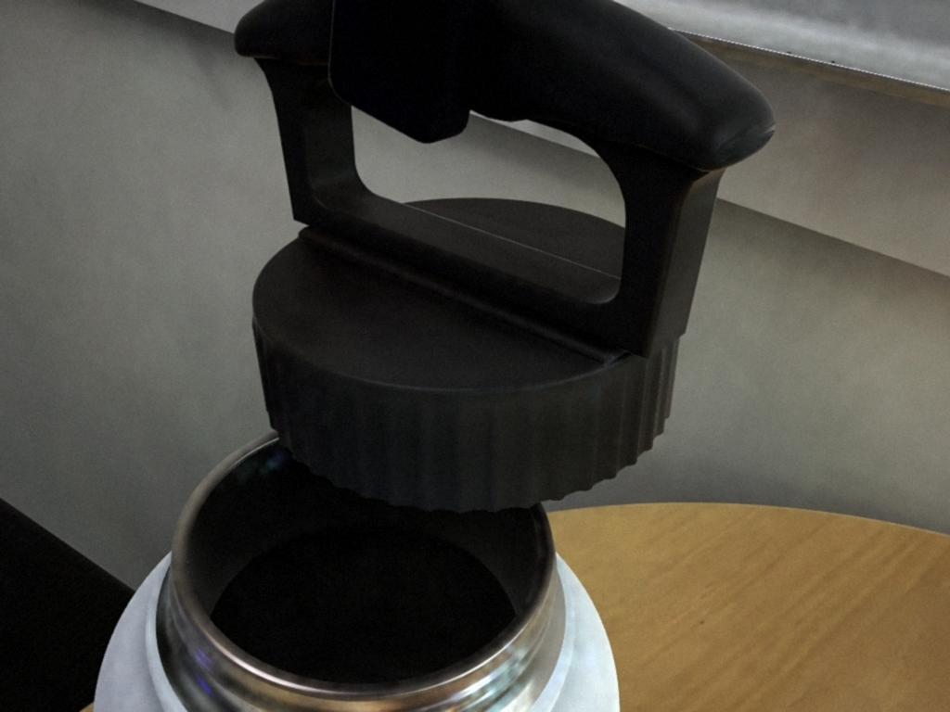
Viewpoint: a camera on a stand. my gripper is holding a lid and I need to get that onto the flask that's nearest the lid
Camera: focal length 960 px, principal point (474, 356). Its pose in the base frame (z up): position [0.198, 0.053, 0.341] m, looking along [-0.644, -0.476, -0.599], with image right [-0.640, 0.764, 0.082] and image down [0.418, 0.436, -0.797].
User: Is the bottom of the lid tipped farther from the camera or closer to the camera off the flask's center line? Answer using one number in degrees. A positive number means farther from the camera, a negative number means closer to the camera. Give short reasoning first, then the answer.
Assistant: If it were straight, the lid would be seen about 52° from end-on
It's seen about 57° from end-on
Its tail end leans 57 - 52 = 5° farther from the camera, so its bottom points closer to the camera
Answer: -5
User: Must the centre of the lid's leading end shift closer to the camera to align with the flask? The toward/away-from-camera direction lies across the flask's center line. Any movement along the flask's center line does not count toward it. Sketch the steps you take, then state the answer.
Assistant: Bottom at (469, 383), flask at (366, 531)
Gap along the axis ≈ 9.0 mm
Pushed straight on, it lands at (465, 423)
Its miss has a component of 113.2 px farther from the camera
Scale that way ≈ 4.24 px/mm
Offset = 113.2 / 4.24 = 26.7 mm
Answer: yes
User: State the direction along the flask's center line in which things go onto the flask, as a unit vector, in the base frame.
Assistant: [0.00, 0.00, -1.00]
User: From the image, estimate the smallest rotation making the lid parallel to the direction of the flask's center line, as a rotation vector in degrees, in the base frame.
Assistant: [-8, 1, 0]
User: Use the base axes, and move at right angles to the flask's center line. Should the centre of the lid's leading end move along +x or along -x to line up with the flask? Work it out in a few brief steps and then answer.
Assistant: Move right ≈ -15.1 mm, along [-0.64, 0.77, 0.00]
Move farther from the camera ≈ -26.7 mm, along [-0.77, -0.64, 0.00]
x: -15.1 × -0.64 + -26.7 × -0.77 = 30.2 mm
Answer: +x
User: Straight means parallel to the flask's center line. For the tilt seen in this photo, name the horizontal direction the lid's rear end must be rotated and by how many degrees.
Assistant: Right, 5°
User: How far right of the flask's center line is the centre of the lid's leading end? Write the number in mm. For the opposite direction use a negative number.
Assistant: 15.1
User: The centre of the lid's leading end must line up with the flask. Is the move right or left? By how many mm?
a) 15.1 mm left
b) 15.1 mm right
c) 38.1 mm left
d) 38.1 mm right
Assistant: a
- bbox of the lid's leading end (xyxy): [267, 291, 671, 514]
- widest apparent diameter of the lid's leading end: 404 px
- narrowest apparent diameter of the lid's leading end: 222 px
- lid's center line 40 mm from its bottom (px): (466, 158)
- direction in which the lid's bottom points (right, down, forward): [0.01, 0.86, 0.52]
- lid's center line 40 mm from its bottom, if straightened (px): (490, 169)
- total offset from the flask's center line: 30.7 mm
